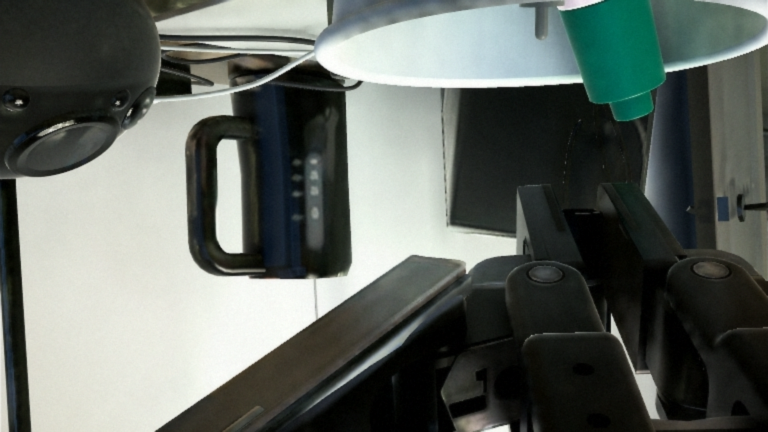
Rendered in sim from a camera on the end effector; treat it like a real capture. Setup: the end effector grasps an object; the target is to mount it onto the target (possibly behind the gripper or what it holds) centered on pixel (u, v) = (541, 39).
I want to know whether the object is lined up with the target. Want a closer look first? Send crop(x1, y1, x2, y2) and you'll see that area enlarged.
crop(390, 0, 720, 330)
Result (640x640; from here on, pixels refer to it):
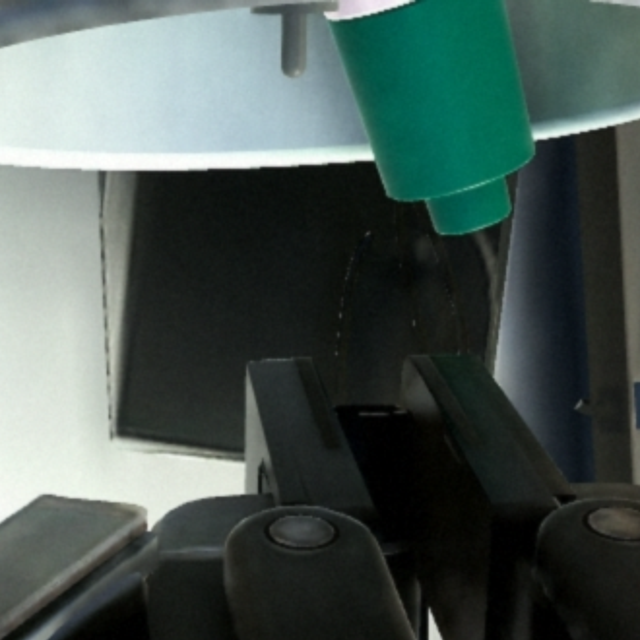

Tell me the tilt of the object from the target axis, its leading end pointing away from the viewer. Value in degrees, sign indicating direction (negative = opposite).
-4

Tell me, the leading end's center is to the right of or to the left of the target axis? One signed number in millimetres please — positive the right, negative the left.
4.8

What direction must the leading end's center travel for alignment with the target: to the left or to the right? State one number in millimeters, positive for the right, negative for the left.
-4.8

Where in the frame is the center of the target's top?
(294, 76)

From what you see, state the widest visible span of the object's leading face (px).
121 px

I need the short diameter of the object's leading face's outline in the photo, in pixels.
11 px

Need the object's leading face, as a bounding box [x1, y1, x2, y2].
[297, 403, 418, 415]

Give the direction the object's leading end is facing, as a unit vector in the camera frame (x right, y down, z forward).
[-0.04, -0.99, -0.09]

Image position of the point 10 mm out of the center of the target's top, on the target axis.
(298, 172)

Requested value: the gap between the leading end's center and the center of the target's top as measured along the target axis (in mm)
34.9 mm

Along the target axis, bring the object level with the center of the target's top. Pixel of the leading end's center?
(341, 72)
